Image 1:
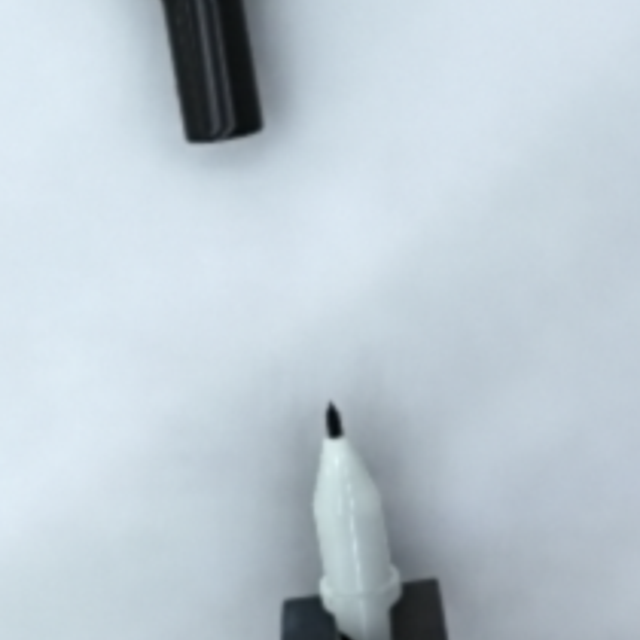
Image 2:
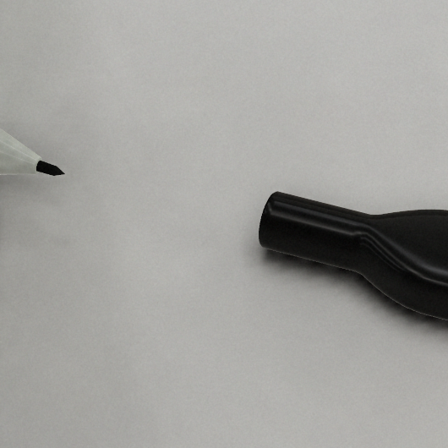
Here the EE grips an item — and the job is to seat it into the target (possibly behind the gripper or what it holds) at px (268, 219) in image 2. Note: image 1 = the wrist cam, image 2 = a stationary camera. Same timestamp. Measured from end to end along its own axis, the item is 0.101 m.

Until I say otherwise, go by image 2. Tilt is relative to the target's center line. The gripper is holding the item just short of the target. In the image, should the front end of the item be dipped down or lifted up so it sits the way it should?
up

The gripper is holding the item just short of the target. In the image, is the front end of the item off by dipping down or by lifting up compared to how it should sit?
down

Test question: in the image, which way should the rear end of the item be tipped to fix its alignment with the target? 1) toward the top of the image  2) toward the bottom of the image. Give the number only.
2

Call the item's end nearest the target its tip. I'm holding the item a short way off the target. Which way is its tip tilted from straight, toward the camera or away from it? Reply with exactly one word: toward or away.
away

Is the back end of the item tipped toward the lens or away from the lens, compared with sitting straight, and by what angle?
Toward the lens, 3.5°

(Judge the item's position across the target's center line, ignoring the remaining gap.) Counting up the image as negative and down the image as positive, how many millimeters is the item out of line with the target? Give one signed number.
+1 mm

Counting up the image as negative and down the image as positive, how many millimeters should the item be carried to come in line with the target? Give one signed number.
-1 mm

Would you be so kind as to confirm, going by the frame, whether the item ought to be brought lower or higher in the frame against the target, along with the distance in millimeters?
Higher, 1 mm

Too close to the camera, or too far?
Too close.

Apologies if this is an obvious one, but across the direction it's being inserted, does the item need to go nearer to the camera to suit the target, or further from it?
further

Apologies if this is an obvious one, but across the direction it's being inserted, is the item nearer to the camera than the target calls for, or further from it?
nearer
